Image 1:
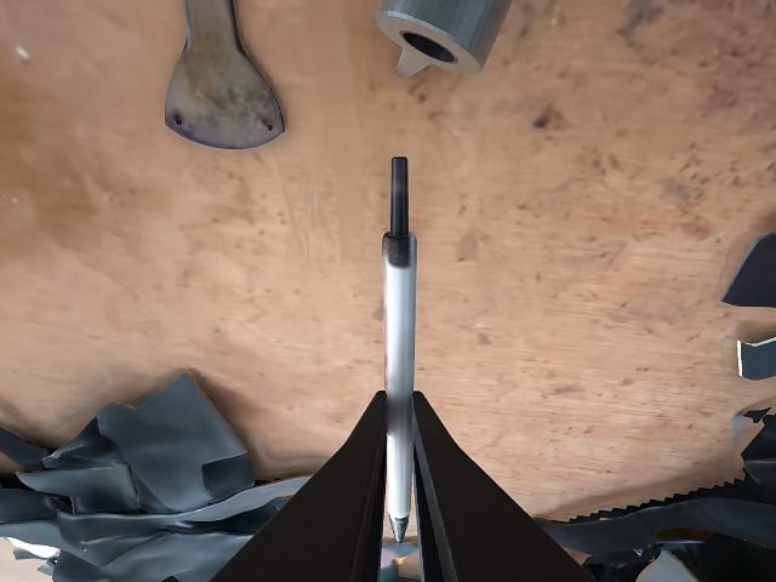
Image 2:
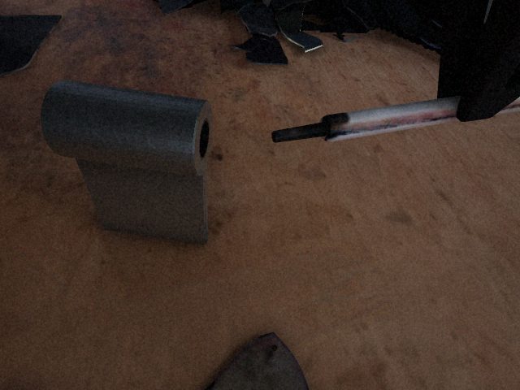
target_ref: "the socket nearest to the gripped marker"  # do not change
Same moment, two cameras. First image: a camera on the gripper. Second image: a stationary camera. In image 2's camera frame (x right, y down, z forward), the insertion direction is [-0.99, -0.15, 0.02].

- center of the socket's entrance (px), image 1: [428, 48]
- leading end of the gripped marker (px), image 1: [399, 156]
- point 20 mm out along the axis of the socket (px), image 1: [393, 142]
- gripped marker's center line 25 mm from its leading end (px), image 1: [399, 257]
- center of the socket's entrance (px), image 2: [204, 139]
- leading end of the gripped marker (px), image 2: [272, 137]
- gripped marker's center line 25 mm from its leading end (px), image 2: [341, 126]
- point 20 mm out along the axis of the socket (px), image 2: [263, 147]
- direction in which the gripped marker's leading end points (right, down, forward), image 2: [-0.96, 0.19, -0.20]
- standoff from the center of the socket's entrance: 22.3 mm
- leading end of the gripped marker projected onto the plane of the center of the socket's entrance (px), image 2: [205, 127]
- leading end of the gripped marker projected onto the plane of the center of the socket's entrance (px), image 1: [441, 50]

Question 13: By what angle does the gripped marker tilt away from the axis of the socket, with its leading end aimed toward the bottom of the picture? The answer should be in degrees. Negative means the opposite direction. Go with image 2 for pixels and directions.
16

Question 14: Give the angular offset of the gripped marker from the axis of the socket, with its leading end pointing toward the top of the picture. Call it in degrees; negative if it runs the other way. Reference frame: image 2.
-16

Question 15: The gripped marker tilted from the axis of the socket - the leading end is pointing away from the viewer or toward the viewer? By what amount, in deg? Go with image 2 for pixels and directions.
16 degrees toward

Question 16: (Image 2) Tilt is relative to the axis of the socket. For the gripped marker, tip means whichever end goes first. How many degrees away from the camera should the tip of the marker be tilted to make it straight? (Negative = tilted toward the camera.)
16°

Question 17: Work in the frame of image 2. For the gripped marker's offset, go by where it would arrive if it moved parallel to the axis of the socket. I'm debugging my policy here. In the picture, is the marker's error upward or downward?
Upward

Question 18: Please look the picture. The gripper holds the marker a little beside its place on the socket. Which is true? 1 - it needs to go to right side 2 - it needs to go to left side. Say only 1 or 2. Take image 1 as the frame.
2

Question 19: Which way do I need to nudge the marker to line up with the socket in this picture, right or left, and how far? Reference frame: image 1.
Left, 2.6 mm
